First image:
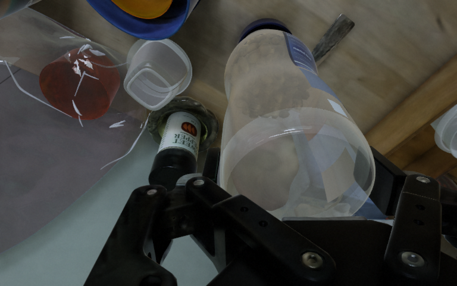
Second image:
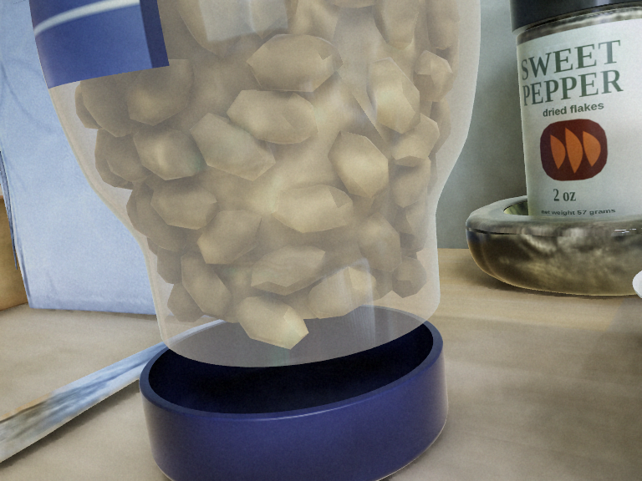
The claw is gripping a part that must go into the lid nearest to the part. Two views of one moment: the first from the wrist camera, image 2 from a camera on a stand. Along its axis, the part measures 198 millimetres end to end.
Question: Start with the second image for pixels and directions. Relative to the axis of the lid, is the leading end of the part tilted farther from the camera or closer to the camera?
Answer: Farther
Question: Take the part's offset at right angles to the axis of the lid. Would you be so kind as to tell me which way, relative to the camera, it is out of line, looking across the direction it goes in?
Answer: Away from the camera
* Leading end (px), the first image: (264, 58)
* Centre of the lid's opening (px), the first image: (266, 53)
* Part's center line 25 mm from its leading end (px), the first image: (266, 67)
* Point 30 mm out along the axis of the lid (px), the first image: (268, 65)
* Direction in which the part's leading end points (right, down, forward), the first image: [0.02, -0.61, 0.79]
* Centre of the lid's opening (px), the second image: (292, 347)
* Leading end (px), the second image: (300, 306)
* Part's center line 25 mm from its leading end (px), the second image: (285, 195)
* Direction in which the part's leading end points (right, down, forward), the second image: [0.12, 0.97, 0.22]
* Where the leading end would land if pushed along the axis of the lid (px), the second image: (305, 343)
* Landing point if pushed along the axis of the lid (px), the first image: (263, 55)
